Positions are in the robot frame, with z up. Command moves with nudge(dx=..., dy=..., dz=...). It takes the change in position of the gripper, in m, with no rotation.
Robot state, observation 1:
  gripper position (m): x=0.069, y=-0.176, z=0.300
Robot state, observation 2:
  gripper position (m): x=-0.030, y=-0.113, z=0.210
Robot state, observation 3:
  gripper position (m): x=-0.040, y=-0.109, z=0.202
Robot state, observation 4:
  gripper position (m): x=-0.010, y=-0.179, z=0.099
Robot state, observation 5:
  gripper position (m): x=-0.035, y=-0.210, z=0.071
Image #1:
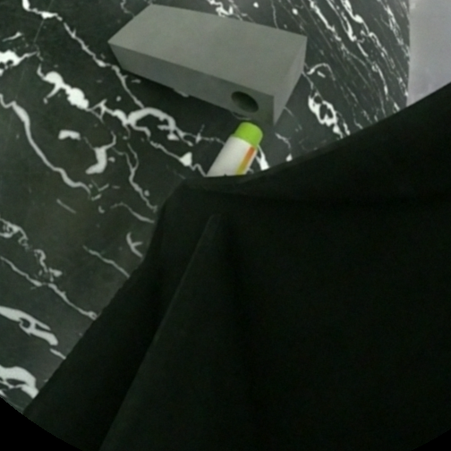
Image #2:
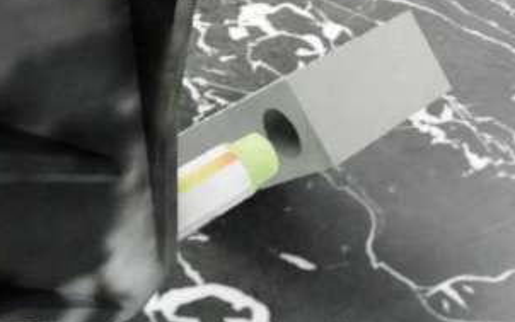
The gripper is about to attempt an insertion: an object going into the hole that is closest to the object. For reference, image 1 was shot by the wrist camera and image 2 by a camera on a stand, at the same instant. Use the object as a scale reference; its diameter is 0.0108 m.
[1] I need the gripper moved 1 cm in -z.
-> nudge(dx=0.000, dy=0.000, dz=-0.010)
